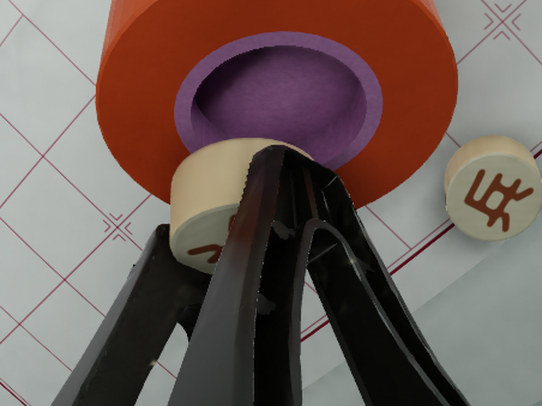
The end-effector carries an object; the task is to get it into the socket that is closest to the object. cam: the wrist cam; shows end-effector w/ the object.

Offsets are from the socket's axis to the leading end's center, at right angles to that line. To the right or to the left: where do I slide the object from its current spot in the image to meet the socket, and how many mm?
To the right, 5.8 mm

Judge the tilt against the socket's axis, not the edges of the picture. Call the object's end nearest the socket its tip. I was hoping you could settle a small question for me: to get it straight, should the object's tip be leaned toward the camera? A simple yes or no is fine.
No

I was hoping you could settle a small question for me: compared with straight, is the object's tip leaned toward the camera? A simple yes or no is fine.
Yes

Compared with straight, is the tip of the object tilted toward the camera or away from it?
The tip is tilted 6° toward the camera.

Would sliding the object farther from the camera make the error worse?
Yes

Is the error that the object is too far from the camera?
Yes

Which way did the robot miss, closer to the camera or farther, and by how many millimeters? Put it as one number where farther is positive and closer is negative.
+11.5 mm
